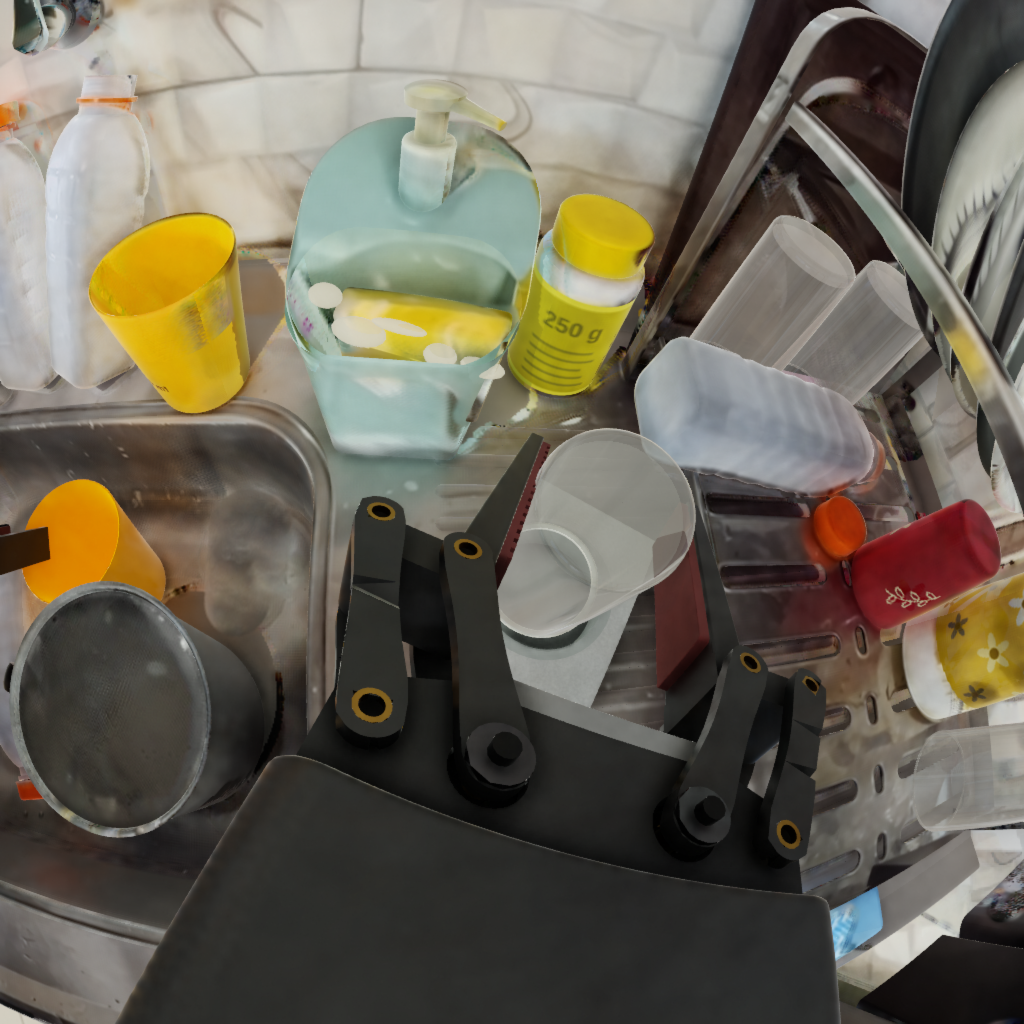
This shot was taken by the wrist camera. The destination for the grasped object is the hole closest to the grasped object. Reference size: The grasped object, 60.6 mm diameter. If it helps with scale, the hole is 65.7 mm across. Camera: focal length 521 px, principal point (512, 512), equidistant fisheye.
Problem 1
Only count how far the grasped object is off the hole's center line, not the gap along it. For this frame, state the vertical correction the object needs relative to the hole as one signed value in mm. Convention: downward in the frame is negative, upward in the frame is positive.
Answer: -3.0 mm
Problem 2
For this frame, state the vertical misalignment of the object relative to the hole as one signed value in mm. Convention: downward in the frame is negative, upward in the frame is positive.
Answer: +3.0 mm
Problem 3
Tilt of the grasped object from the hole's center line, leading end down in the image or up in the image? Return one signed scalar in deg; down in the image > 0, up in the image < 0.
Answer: -7
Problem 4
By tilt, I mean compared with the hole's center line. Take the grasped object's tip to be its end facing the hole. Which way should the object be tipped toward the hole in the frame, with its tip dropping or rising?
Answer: dropping
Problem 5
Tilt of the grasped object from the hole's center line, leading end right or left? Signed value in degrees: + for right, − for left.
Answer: +4
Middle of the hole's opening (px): (545, 588)
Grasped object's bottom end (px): (540, 579)
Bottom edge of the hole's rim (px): (546, 649)
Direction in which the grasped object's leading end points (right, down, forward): [-0.13, 0.29, 0.95]
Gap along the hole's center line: 0.0049 m
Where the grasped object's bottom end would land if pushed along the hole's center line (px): (538, 582)
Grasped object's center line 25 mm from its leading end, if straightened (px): (553, 564)
